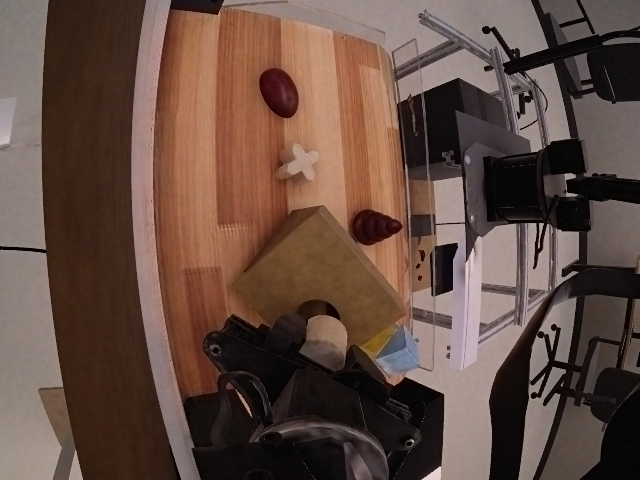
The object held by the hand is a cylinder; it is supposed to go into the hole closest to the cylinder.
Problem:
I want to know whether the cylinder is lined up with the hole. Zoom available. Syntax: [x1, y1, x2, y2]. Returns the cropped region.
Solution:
[260, 270, 390, 400]
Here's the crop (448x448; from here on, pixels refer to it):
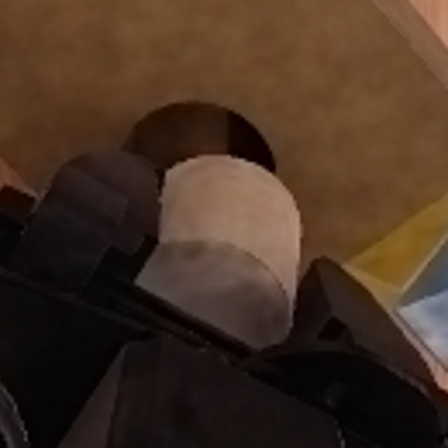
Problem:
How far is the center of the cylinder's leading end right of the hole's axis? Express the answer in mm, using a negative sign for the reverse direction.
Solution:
7
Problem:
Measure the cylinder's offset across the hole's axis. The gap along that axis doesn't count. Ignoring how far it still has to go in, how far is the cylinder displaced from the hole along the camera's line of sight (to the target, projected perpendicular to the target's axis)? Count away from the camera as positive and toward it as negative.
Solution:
+2 mm
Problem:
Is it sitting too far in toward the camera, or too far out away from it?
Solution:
Too far out away from it
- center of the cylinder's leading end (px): [220, 224]
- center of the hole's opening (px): [196, 174]
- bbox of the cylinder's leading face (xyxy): [141, 153, 300, 290]
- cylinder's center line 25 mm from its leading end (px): [203, 299]
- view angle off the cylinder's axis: 30°
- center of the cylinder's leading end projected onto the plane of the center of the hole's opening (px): [228, 190]
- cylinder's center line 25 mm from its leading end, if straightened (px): [203, 297]
